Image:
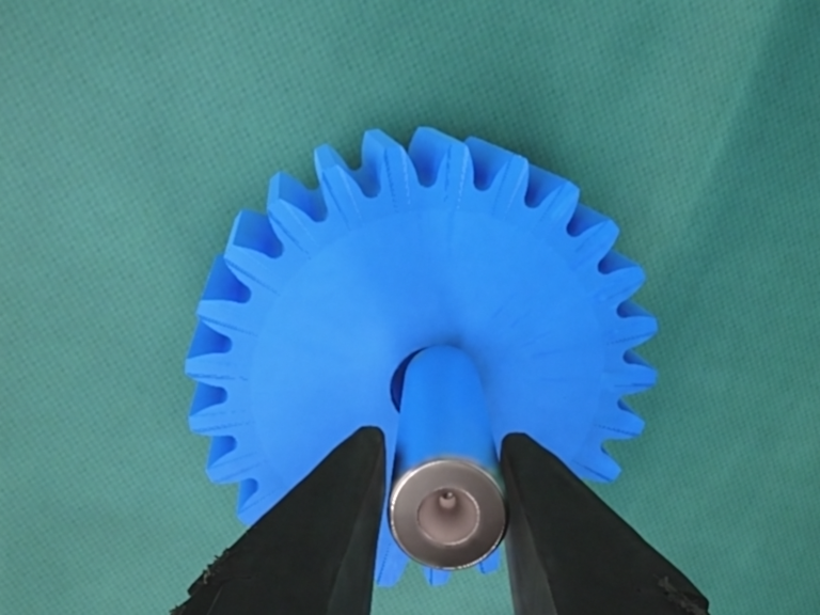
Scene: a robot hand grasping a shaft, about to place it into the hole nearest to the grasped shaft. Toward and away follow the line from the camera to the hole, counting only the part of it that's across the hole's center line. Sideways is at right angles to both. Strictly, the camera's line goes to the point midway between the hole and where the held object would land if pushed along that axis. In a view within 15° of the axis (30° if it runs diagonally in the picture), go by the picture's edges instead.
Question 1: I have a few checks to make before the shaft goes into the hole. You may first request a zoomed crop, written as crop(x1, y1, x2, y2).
crop(310, 260, 640, 590)
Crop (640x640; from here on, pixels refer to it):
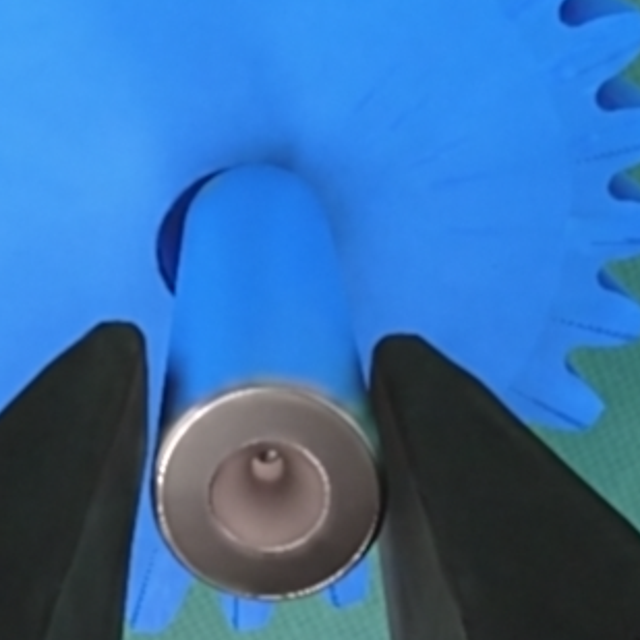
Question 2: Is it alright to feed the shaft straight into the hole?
No. Tilt the shaft's rear end 6 degrees right and 12 degrees away from the camera, pivoting on its leading end. Shift the shaft 1.7 mm left and 2.7 mm away from the camera. Then slide it straight in.
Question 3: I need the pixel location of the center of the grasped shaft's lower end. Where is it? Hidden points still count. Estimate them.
(256, 233)
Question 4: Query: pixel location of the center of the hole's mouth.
(239, 245)
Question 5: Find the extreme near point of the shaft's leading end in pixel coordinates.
(227, 168)
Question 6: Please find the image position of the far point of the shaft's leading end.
(284, 297)
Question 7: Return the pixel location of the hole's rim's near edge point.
(208, 180)
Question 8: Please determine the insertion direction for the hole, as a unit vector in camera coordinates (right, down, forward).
[-0.16, -0.31, 0.94]
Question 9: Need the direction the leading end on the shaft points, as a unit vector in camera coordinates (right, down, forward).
[0.03, -0.17, 0.99]
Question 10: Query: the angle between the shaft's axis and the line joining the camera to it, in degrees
15 degrees
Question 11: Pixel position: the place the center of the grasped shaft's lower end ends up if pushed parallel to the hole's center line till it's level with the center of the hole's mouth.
(245, 210)
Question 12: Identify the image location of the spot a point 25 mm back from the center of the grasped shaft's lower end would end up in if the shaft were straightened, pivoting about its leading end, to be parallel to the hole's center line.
(328, 380)
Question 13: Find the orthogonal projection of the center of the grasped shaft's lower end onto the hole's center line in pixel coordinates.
(250, 268)
